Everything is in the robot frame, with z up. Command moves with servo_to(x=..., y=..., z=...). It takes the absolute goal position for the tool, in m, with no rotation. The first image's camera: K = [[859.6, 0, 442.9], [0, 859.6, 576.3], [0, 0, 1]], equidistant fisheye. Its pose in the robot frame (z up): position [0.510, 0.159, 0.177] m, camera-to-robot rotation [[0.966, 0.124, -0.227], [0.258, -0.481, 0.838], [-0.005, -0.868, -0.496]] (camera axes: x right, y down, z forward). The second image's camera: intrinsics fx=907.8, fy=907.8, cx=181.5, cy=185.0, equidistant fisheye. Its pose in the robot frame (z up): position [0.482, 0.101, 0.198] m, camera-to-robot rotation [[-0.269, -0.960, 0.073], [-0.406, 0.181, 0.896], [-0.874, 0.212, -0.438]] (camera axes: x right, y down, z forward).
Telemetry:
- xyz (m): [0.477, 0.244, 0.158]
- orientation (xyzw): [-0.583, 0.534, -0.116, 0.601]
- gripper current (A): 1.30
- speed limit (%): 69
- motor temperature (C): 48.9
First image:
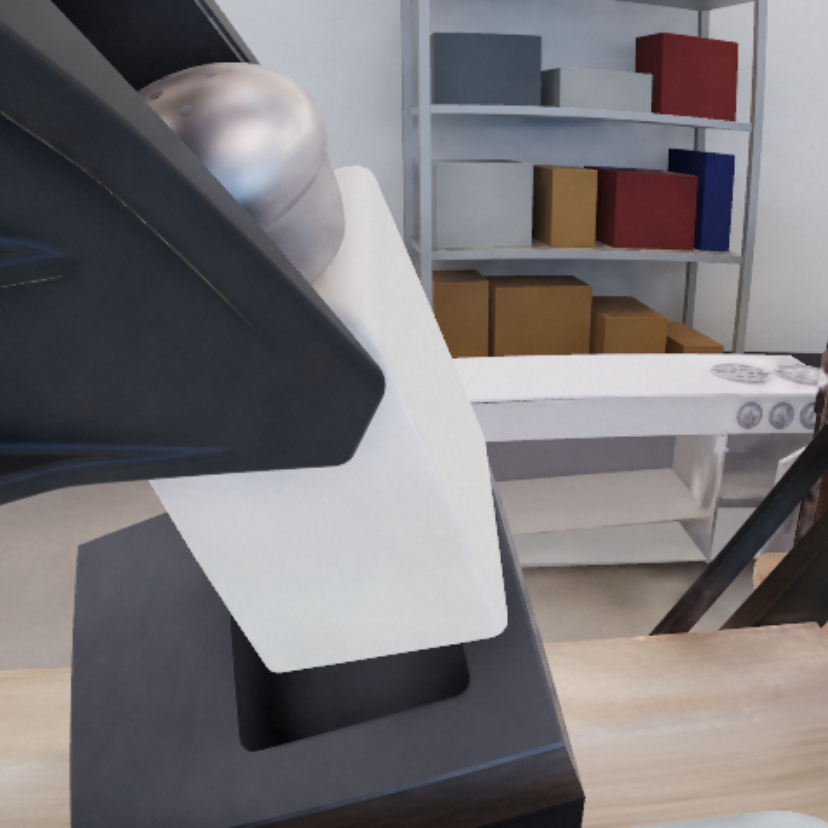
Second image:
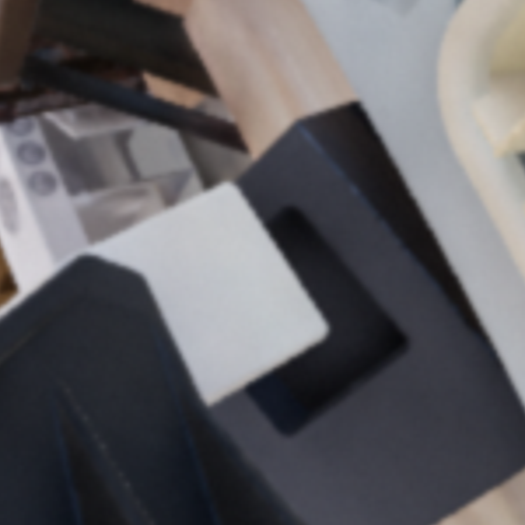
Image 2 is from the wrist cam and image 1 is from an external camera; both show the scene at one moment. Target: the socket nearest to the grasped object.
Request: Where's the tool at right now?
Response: [0.477, 0.244, 0.158]
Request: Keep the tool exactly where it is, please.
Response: servo_to(x=0.477, y=0.244, z=0.158)
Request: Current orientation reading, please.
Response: [-0.583, 0.534, -0.116, 0.601]
